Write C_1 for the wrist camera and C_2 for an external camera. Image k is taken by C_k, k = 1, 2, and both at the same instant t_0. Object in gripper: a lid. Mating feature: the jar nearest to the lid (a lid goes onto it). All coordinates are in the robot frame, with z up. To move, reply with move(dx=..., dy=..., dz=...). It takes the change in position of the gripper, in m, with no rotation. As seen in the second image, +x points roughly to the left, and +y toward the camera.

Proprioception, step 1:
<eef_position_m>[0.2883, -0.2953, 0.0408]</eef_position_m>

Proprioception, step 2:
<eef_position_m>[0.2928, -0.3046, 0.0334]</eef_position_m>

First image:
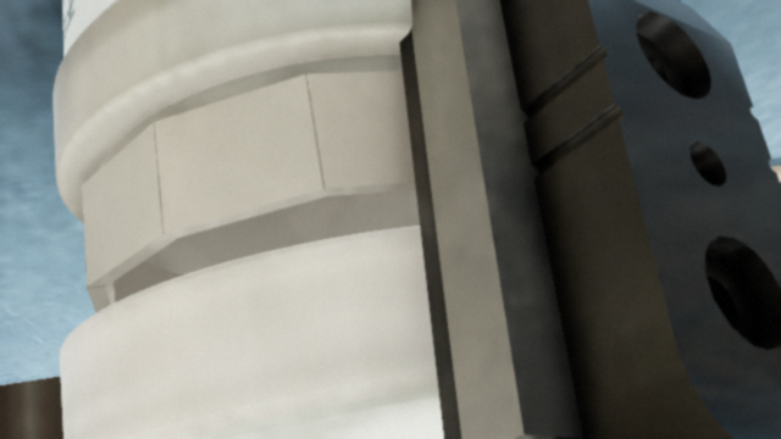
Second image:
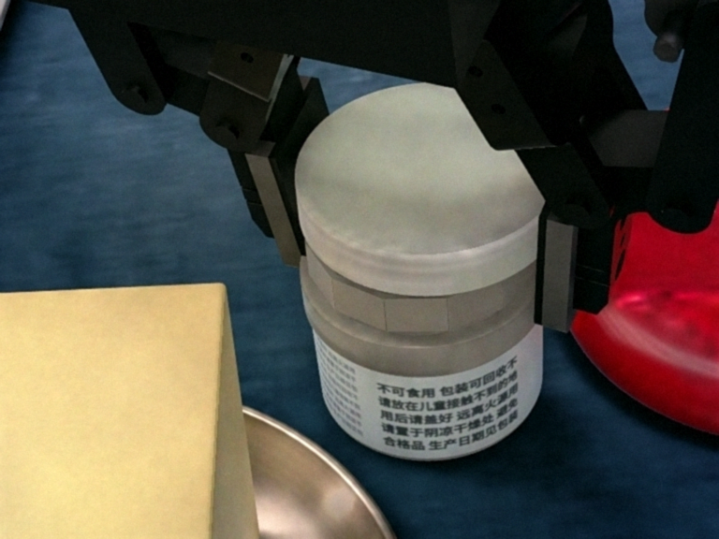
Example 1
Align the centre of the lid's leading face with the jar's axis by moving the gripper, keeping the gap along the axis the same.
move(dx=0.0024, dy=0.0007, dz=0.0000)
